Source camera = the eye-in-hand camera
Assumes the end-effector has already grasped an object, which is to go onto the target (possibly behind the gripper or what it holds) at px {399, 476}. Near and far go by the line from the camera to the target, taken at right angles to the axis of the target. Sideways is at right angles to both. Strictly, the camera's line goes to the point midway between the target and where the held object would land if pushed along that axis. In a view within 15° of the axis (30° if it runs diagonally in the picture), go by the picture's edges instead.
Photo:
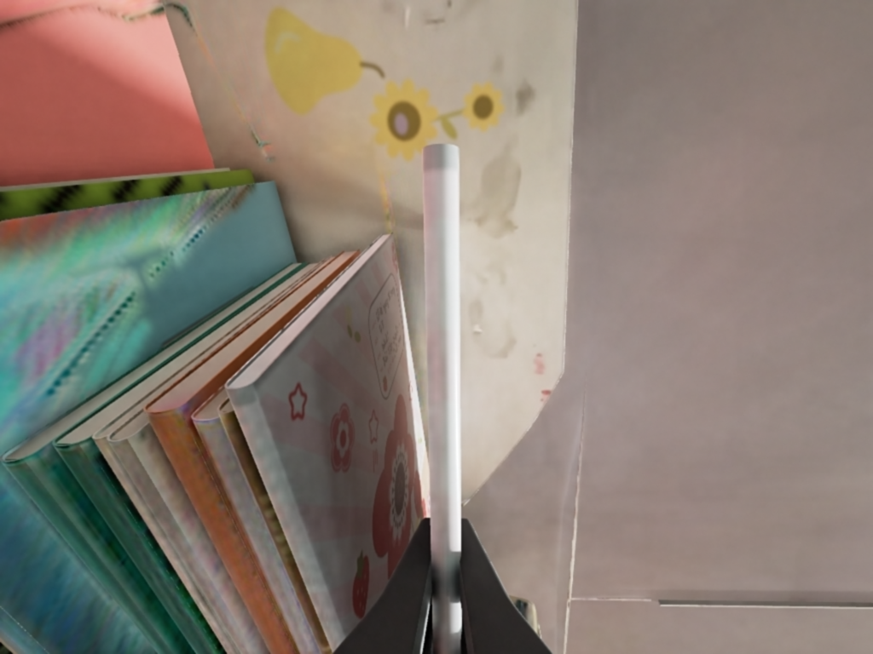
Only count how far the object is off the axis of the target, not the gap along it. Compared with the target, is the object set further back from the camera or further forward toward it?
Further forward

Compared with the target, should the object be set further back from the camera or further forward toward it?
Further back

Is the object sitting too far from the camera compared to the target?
No

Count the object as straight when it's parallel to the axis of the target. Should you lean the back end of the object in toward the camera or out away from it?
toward

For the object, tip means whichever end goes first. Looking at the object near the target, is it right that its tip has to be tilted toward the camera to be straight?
No

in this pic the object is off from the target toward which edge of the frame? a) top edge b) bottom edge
a
